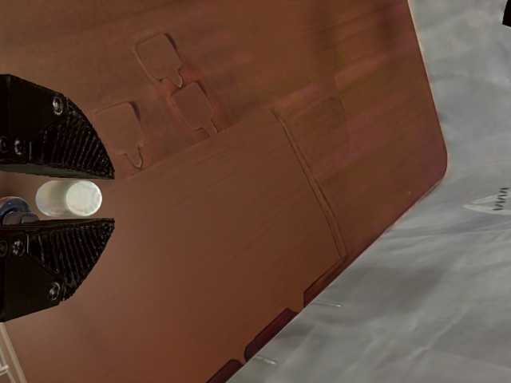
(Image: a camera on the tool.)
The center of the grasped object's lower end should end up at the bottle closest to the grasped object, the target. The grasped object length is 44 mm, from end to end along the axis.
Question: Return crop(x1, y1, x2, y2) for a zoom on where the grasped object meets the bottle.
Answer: crop(0, 140, 110, 250)
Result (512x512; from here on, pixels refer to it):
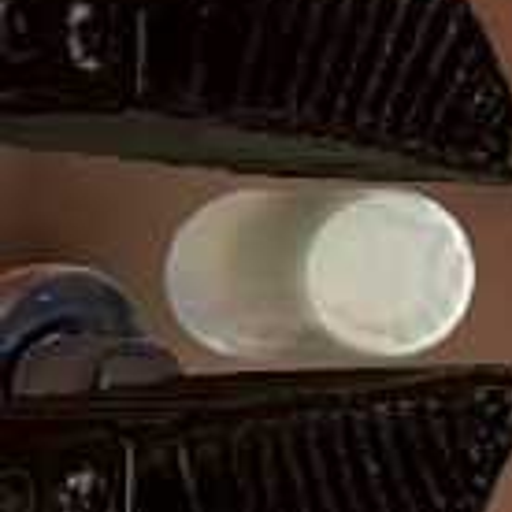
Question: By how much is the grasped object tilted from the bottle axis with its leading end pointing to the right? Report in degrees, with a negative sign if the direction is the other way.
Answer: 0
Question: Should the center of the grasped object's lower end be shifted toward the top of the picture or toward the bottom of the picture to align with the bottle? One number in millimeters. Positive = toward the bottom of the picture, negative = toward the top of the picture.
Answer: 14.1
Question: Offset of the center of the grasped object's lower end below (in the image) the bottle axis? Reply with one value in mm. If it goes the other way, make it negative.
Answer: -14.1
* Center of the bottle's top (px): (133, 391)
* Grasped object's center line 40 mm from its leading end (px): (377, 274)
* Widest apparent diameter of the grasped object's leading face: 181 px
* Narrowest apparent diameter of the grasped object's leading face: 168 px
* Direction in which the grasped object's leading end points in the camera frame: [-0.63, 0.01, 0.78]
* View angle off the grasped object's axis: 14°
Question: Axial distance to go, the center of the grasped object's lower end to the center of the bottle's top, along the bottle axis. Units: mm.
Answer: Unclear when looking along the axis: about 51 to 80 mm. A side view would help.
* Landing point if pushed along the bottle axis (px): (135, 277)
